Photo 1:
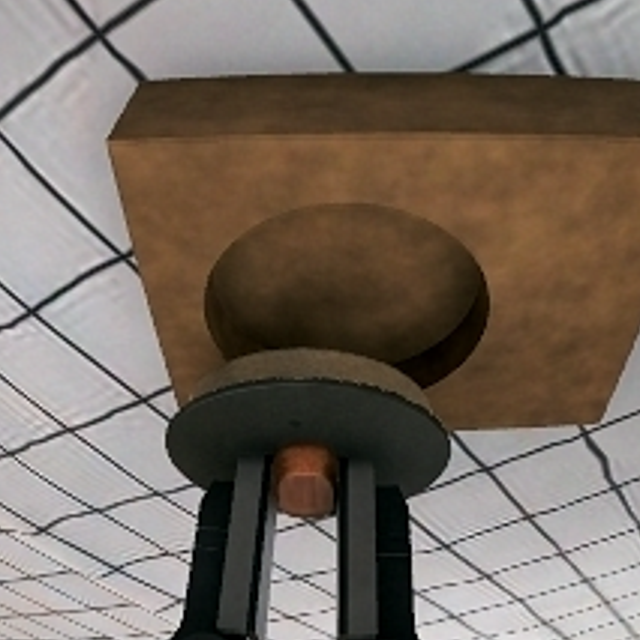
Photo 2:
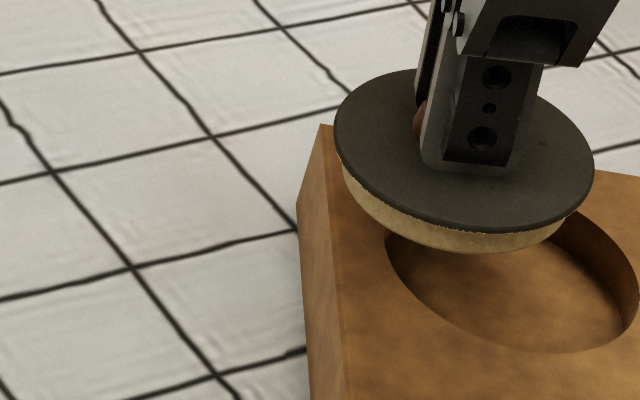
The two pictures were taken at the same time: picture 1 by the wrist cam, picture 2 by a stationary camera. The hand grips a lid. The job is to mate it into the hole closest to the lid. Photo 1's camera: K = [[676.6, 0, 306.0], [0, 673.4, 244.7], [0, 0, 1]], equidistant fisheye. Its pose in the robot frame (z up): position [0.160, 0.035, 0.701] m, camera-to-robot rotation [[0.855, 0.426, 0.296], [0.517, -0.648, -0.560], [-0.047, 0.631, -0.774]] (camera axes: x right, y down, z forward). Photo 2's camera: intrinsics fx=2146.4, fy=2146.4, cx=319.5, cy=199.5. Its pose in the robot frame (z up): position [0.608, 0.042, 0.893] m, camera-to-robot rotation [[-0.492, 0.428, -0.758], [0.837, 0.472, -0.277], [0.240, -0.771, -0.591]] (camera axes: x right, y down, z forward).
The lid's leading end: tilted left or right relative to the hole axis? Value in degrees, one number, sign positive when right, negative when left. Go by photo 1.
0
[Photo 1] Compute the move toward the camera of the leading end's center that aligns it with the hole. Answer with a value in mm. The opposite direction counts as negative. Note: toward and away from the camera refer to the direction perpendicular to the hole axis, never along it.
17.2
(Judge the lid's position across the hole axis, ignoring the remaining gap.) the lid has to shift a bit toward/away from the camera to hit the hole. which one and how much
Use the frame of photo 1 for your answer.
toward, 17.2 mm
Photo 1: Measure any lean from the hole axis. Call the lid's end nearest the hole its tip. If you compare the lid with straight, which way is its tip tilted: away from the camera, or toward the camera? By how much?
Toward the camera, 5 degrees
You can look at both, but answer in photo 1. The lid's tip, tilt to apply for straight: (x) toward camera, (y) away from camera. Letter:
y
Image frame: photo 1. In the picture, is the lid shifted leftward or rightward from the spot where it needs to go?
It's shifted leftward.
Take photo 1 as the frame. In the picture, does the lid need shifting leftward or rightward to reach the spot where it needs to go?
It needs shifting rightward.
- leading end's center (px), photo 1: (309, 417)
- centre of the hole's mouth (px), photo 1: (346, 319)
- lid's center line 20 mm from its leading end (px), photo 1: (305, 500)
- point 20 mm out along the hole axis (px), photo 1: (346, 392)
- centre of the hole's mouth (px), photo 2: (512, 261)
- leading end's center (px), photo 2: (455, 182)
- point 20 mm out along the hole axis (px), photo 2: (538, 195)
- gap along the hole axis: 13.8 mm
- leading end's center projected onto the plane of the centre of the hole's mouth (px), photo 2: (439, 228)
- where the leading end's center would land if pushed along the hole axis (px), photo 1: (311, 369)
